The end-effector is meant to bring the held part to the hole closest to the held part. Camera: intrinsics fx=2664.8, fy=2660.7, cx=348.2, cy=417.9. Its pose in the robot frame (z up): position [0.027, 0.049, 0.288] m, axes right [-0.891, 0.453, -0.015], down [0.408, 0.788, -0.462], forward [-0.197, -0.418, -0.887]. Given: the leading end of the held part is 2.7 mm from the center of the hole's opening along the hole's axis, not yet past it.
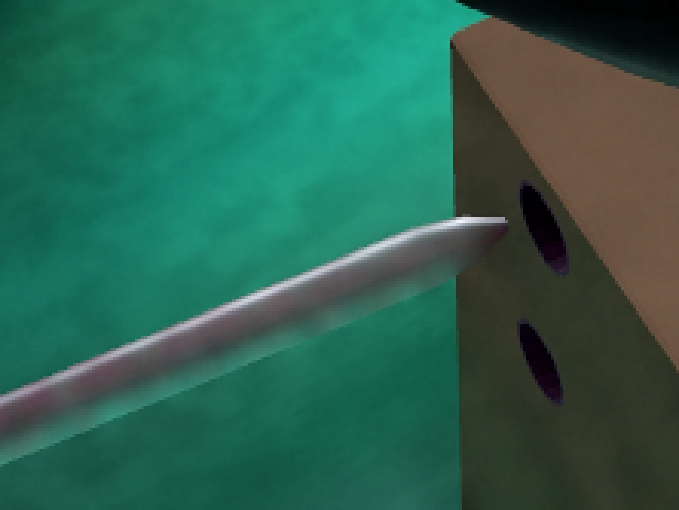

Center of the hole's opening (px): x=543, y=228
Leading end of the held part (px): x=506, y=224
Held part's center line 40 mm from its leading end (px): x=96, y=389
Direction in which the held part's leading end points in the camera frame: [0.92, -0.38, 0.07]
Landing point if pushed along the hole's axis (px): x=532, y=212
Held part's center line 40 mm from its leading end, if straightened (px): x=105, y=403

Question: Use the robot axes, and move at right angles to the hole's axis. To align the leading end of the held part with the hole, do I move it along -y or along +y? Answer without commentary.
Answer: +y

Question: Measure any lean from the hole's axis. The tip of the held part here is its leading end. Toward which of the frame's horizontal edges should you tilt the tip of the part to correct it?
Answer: Toward the top edge

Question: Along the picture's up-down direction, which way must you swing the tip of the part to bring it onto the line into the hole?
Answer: Upward

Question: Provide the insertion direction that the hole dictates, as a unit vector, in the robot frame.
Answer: [-1.00, 0.00, 0.00]

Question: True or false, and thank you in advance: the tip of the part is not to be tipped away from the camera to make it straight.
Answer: False

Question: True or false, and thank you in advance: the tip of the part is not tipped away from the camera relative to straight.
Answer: True

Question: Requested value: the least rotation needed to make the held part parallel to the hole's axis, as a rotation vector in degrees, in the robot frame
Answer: [0, -6, 5]

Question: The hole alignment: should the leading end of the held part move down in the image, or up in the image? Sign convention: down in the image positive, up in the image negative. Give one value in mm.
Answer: 1.7
